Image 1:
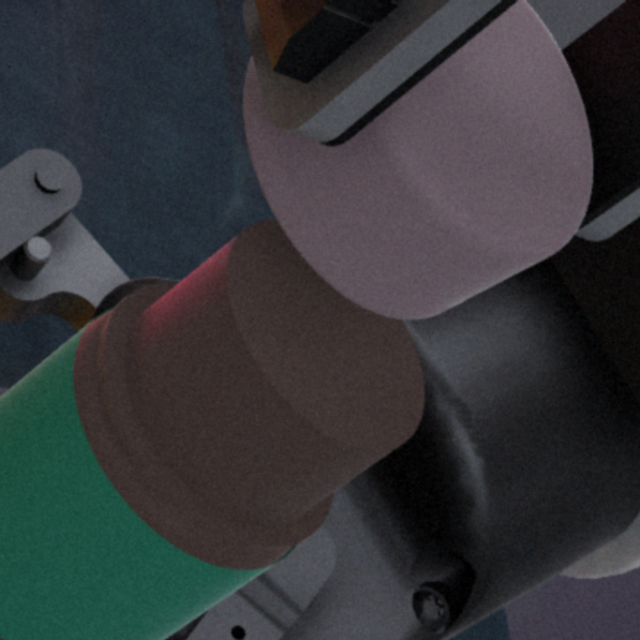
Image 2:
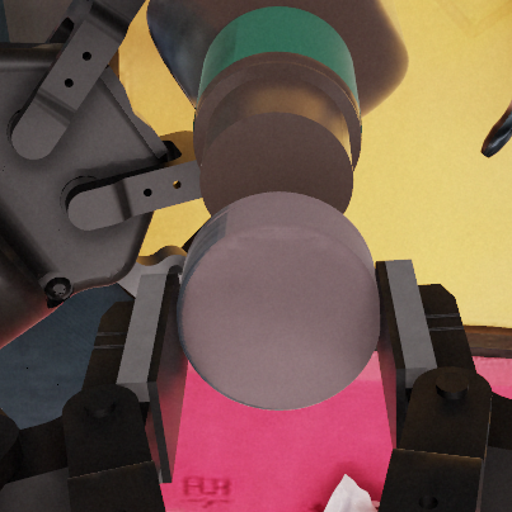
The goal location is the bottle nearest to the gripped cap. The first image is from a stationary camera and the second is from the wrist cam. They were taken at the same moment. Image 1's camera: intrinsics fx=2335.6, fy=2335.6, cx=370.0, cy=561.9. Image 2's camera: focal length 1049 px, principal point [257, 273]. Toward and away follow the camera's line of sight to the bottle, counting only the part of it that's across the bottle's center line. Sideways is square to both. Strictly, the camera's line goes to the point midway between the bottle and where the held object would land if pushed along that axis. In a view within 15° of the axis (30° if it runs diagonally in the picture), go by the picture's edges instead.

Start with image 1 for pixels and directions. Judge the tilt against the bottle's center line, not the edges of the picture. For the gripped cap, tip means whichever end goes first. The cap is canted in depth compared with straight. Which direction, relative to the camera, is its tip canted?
Away from the camera
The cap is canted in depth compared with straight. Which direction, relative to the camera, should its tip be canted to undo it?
Toward the camera
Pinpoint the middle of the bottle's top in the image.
[330, 332]
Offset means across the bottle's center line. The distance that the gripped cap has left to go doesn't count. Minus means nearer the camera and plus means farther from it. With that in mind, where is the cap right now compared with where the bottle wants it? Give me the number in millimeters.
+10.9 mm
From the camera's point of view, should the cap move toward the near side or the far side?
Toward the near side.
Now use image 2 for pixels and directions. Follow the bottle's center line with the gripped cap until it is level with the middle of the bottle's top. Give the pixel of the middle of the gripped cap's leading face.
[278, 254]
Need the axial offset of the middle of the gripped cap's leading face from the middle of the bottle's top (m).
0.0112
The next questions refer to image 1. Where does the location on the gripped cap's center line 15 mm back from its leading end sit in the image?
[455, 114]
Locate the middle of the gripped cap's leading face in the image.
[364, 165]
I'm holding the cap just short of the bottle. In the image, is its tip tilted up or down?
Up
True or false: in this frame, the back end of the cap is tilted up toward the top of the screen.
False
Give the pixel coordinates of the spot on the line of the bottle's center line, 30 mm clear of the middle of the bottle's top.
[508, 197]
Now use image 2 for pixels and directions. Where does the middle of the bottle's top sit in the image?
[276, 183]
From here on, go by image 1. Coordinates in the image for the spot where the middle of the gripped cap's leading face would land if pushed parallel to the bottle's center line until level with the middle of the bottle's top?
[302, 215]
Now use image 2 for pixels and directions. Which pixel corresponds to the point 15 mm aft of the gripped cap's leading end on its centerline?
[278, 312]
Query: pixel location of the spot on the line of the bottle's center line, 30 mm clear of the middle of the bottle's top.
[276, 259]
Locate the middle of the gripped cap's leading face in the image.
[278, 282]
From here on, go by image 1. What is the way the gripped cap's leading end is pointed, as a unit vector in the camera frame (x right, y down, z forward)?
[-0.70, 0.28, 0.66]
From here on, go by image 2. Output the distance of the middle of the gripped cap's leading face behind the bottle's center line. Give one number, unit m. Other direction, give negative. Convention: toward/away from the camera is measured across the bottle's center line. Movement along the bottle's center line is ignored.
+0.0170
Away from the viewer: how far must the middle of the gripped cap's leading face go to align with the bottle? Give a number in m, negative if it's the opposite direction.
-0.0170
